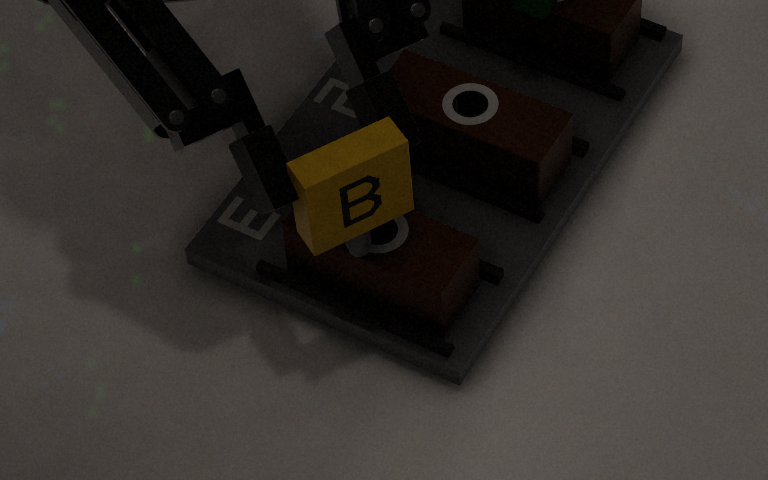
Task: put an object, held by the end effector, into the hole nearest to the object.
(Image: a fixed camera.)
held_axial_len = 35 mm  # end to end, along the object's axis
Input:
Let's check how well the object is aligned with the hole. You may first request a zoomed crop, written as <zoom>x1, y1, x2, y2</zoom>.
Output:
<zoom>250, 140, 420, 310</zoom>
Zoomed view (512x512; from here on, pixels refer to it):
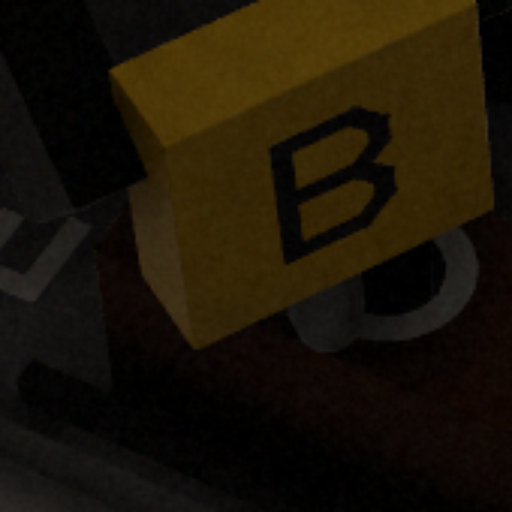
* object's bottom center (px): (329, 331)
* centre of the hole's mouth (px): (388, 271)
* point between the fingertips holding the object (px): (276, 115)
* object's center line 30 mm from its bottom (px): (298, 79)
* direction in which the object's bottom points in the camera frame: [0.07, 0.62, 0.78]
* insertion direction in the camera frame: [0.05, 0.62, 0.78]
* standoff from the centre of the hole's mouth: 1.7 mm
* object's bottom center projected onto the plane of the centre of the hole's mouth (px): (330, 345)
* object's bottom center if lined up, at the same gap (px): (387, 257)
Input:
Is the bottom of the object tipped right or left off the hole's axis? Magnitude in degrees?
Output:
right, 1.0°
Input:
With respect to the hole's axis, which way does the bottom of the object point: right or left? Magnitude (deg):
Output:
right, 1.0°
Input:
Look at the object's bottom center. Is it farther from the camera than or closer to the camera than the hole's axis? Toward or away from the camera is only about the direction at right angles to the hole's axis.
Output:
closer
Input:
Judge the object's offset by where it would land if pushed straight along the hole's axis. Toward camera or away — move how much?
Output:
6.8 mm away from the camera.
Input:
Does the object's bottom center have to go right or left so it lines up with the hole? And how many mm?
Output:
right, 5.0 mm
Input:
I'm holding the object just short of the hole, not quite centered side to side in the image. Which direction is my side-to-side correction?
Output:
Rightward.
